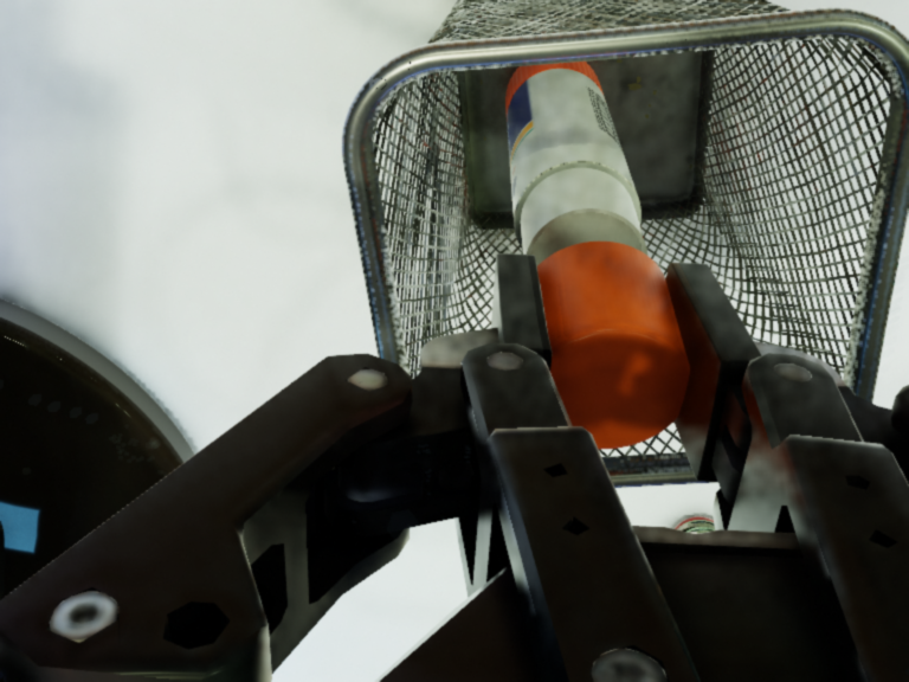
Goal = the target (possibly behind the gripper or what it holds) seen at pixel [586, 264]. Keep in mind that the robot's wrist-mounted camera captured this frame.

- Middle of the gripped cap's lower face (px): (593, 303)
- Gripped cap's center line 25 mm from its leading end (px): (609, 393)
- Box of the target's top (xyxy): [525, 208, 646, 316]
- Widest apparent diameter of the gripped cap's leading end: 150 px
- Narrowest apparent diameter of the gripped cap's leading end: 119 px
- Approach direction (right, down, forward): [0.02, -0.55, 0.83]
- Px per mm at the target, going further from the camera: 4.5
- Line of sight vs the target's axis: 29°
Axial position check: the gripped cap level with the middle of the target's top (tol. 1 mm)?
No
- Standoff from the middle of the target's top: 11.8 mm
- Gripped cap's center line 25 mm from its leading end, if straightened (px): (609, 382)
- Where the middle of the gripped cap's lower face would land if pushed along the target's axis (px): (587, 272)
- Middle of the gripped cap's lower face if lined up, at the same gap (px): (592, 295)
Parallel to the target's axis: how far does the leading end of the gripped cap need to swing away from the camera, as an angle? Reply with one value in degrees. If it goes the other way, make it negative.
5
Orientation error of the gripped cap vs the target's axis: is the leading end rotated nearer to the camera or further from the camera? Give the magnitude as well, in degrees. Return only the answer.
Nearer, 5°
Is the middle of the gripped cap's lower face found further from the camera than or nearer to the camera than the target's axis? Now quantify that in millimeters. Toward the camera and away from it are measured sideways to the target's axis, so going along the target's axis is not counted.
Further, 1.7 mm
